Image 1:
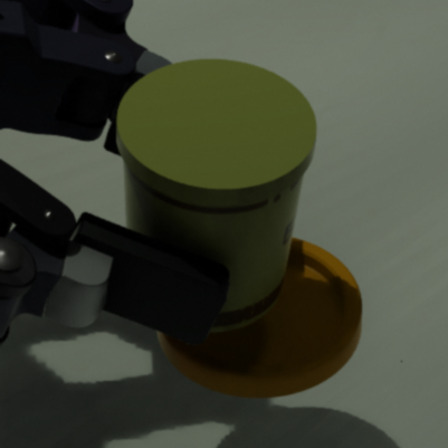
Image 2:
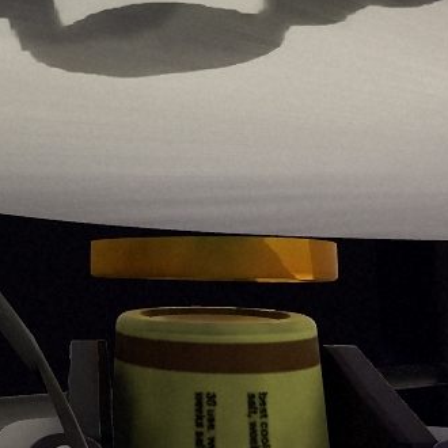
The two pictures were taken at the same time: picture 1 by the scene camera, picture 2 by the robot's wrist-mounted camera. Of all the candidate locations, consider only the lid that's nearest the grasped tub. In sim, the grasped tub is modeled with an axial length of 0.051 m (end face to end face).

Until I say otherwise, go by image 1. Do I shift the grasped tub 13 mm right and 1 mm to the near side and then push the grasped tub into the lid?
No. Tilt the grasped tub's rear end 4° left, pivoting on its leading end. Then make that move, and slide it straight in.
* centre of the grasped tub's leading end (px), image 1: (205, 281)
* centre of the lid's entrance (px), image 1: (259, 302)
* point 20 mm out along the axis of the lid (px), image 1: (258, 243)
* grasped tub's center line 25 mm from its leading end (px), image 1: (210, 204)
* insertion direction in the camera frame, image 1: [-0.03, 0.72, 0.69]
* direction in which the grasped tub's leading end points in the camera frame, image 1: [-0.10, 0.73, 0.68]
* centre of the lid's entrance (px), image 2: (210, 278)
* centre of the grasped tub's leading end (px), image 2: (213, 313)
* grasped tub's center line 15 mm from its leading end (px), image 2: (216, 394)
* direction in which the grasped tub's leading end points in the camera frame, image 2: [0.00, -0.99, 0.14]
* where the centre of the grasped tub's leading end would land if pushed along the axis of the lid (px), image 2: (212, 277)
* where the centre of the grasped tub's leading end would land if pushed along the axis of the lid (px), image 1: (206, 301)
